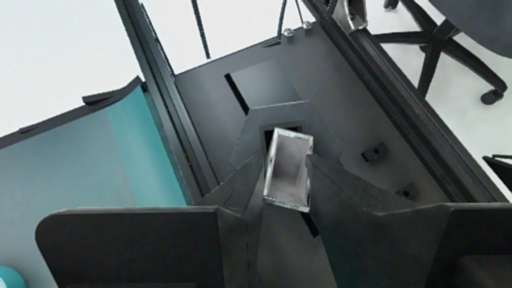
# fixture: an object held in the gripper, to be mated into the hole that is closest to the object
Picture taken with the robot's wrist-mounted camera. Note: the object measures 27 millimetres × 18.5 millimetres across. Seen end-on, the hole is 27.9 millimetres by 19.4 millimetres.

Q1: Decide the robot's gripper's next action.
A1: Turn the object 21.5° counterclockwise, as seen from its tail end. Then push it straight in.
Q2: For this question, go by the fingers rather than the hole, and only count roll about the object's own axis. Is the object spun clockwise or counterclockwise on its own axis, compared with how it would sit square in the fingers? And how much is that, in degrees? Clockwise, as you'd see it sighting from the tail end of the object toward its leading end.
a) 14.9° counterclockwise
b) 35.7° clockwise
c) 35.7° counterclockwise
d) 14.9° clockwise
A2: d
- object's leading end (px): [286, 157]
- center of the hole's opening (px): [285, 155]
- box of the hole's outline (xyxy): [263, 125, 307, 183]
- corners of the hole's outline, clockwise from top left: [263, 130], [301, 125], [307, 178], [270, 183]
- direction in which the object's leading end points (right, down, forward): [0.03, -0.15, 0.99]
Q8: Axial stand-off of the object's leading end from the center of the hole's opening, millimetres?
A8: Can't tell exactly when looking along the axis: about 1 to 15 mm. A side view would settle it.
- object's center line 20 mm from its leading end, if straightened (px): [290, 168]
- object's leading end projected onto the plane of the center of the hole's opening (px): [285, 155]
